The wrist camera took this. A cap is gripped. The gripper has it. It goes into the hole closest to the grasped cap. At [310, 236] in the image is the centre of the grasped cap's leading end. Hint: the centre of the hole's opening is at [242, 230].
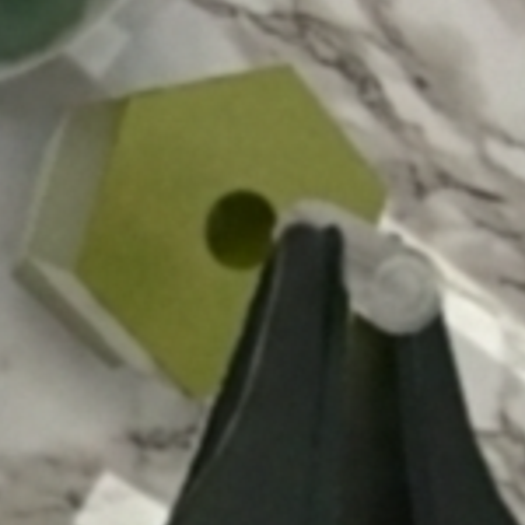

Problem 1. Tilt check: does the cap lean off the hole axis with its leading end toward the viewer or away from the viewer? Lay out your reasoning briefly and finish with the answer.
Leading end at [310, 236]
30 mm back along its center line: [374, 273]
If it were straight, that would be at [433, 254]
The difference has a component of 51.0 px toward the viewer
At about 7.45 px/mm, that's 51.0 / 7.45 = 6.8 mm
Its rear end leans asin(6.8 / 30) = 13° that way, so its leading end points away from the viewer
So: away

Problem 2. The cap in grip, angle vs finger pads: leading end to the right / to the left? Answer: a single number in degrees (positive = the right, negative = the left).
0

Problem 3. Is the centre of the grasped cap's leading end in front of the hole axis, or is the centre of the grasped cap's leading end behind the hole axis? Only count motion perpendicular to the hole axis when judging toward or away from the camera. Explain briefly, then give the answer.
Leading end at [310, 236], hole at [242, 230]
Gap along the axis ≈ 33.4 mm
Pushed straight in, it lands at [216, 222]
Its miss has a component of 26.9 px toward the viewer
Scale that way ≈ 5.47 px/mm
Offset = 26.9 / 5.47 = 4.9 mm
So: in front

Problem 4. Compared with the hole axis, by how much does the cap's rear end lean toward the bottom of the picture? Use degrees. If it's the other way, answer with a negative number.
+6

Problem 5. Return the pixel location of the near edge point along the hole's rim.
[204, 224]

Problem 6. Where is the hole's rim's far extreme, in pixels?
[279, 236]

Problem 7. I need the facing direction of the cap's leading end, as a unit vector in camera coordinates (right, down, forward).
[-0.27, -0.06, 0.96]

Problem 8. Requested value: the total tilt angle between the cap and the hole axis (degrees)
15

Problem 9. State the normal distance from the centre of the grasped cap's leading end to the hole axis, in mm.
5.0
